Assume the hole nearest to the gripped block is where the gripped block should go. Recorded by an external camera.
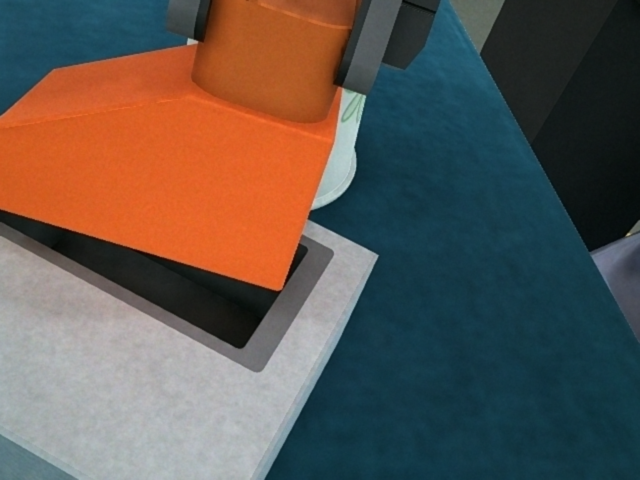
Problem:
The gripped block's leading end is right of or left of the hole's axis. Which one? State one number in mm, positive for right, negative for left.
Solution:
1

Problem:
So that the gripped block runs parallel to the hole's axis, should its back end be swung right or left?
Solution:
Left

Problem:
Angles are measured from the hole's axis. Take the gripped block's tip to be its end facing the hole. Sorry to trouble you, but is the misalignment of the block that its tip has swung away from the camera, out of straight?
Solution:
No

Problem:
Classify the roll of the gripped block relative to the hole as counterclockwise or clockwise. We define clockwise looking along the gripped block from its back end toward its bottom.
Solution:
Counterclockwise

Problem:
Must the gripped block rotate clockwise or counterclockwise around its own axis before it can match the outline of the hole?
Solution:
Clockwise

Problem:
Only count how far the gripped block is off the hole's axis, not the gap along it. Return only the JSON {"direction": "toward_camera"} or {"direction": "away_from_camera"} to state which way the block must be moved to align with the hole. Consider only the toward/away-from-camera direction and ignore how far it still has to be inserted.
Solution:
{"direction": "toward_camera"}

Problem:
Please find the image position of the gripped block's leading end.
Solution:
(157, 210)

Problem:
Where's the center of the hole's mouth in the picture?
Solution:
(152, 229)

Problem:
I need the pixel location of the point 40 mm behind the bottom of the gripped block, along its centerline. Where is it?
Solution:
(190, 47)

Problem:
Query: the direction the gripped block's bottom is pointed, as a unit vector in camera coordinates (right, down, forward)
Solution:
[-0.29, 0.78, 0.56]

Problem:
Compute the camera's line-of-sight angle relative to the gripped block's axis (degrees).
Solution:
55°

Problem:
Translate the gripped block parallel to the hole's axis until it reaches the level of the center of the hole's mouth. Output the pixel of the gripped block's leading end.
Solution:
(155, 225)

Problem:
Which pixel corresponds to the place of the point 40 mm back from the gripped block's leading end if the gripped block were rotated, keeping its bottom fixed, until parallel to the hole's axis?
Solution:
(173, 63)
